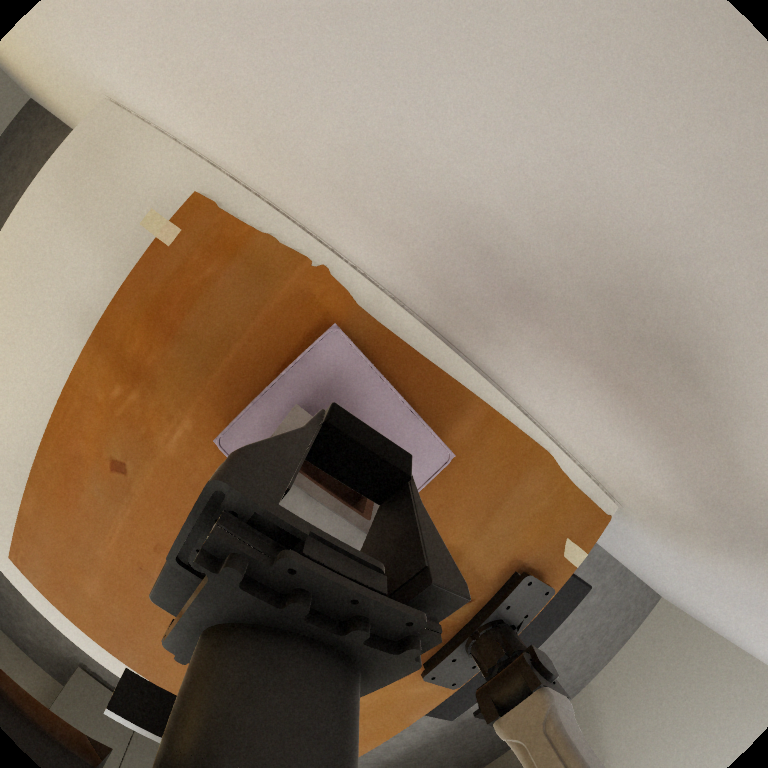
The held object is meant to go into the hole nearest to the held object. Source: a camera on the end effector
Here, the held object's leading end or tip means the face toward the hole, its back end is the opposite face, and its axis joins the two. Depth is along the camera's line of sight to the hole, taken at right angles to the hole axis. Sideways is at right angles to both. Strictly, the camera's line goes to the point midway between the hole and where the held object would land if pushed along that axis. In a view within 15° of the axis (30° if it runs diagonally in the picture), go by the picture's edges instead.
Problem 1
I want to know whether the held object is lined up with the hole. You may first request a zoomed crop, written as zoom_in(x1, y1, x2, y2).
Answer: zoom_in(200, 360, 470, 630)
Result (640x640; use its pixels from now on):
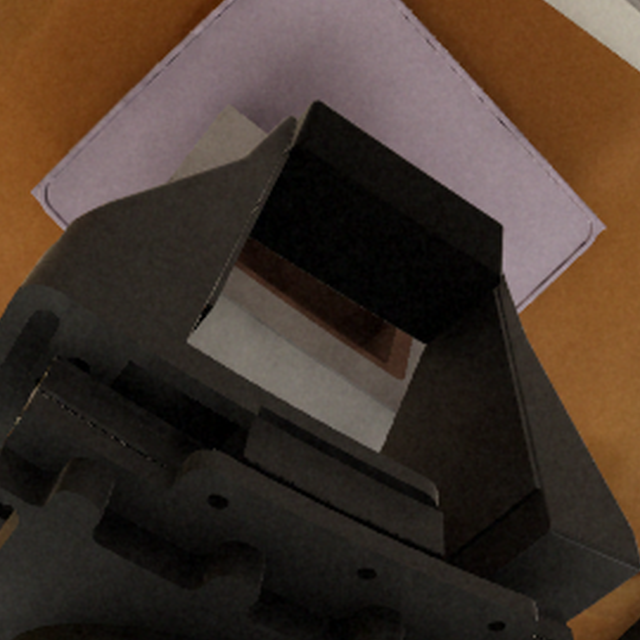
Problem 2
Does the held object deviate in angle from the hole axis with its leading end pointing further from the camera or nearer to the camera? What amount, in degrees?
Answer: Further, 3.2 deg
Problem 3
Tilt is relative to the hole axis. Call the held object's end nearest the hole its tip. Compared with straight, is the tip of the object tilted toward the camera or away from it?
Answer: The tip is tilted 3.2° away from the camera.
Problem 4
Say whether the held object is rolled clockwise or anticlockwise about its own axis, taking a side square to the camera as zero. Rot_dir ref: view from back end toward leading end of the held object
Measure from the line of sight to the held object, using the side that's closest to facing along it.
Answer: Anticlockwise
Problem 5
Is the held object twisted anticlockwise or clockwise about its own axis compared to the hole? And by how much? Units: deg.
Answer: Anticlockwise, 4.2 deg
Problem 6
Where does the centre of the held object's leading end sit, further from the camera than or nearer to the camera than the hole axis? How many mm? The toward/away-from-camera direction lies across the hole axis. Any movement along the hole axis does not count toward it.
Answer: Nearer, 23.8 mm
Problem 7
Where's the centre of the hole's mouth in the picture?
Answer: (314, 281)
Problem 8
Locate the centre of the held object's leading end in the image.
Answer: (339, 261)
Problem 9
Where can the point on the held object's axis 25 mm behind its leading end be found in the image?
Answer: (407, 192)
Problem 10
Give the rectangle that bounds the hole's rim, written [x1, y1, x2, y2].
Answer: [217, 197, 400, 365]
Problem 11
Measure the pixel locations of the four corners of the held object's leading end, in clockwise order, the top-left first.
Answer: (254, 171), (435, 289), (427, 349), (228, 227)
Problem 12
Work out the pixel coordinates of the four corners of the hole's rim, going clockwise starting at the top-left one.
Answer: (244, 197), (400, 311), (387, 365), (217, 244)
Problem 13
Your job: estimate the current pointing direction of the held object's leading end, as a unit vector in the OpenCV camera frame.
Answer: [-0.61, 0.68, 0.40]
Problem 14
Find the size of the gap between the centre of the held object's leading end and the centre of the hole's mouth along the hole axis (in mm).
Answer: 27.1 mm
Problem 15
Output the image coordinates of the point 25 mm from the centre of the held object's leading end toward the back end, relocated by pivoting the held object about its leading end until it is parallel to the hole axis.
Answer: (410, 190)
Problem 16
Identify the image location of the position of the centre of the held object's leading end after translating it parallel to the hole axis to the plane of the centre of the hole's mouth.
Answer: (273, 326)
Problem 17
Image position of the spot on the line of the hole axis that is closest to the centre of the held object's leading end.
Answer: (377, 218)
